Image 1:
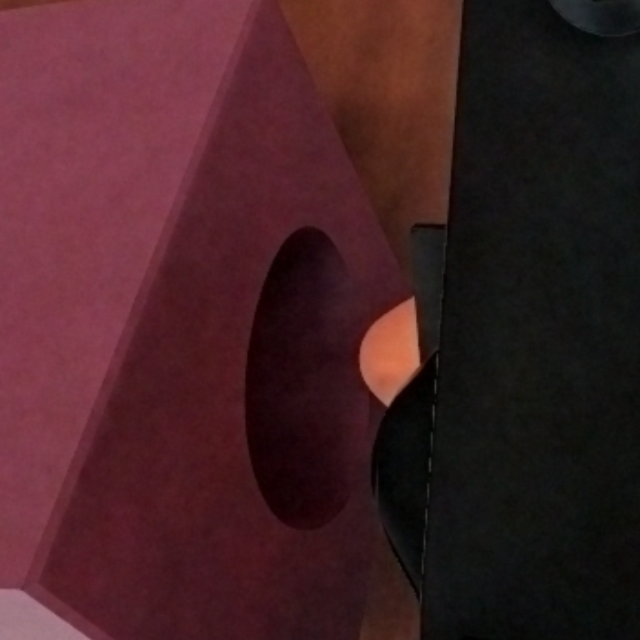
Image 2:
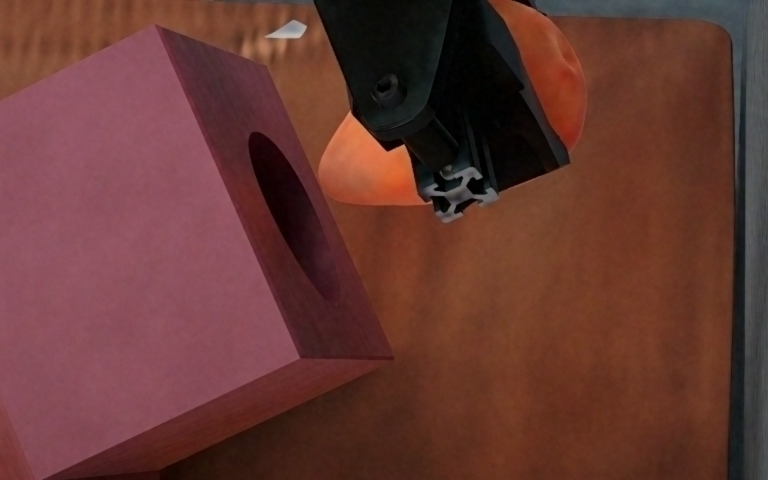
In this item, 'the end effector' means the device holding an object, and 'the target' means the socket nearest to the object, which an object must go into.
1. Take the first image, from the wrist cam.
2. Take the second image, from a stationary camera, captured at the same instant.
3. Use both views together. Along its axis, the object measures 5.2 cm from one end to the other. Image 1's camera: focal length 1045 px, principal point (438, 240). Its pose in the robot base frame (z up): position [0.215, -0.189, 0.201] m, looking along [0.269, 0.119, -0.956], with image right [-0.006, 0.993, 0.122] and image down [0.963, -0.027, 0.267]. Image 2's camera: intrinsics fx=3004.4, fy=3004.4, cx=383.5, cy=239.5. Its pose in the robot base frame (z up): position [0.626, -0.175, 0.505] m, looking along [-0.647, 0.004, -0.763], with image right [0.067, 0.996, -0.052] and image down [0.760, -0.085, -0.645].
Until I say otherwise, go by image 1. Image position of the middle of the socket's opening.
(315, 381)
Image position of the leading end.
(364, 354)
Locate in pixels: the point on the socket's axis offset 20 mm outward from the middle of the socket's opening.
(481, 378)
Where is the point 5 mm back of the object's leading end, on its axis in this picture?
(404, 357)
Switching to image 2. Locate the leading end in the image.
(323, 185)
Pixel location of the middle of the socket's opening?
(295, 215)
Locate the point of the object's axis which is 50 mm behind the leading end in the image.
(555, 60)
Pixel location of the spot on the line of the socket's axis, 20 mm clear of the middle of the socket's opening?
(391, 169)
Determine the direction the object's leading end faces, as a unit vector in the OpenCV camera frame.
[-0.84, 0.44, 0.31]
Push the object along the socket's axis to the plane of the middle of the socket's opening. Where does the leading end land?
(291, 201)
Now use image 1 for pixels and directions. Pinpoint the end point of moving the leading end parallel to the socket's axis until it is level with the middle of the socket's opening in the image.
(309, 356)
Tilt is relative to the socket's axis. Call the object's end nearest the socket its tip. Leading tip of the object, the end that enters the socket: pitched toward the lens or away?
Away
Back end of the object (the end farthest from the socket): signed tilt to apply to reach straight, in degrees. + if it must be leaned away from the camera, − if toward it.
5°
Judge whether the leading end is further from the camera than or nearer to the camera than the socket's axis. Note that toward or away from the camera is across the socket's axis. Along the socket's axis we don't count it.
nearer
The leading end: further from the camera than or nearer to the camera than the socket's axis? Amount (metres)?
nearer, 0.0017 m
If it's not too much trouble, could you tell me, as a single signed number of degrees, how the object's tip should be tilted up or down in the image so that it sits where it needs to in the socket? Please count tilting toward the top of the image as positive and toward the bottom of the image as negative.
-5°
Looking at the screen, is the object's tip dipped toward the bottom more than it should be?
No
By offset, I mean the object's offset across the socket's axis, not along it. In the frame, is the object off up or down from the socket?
up
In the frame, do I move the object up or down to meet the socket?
down
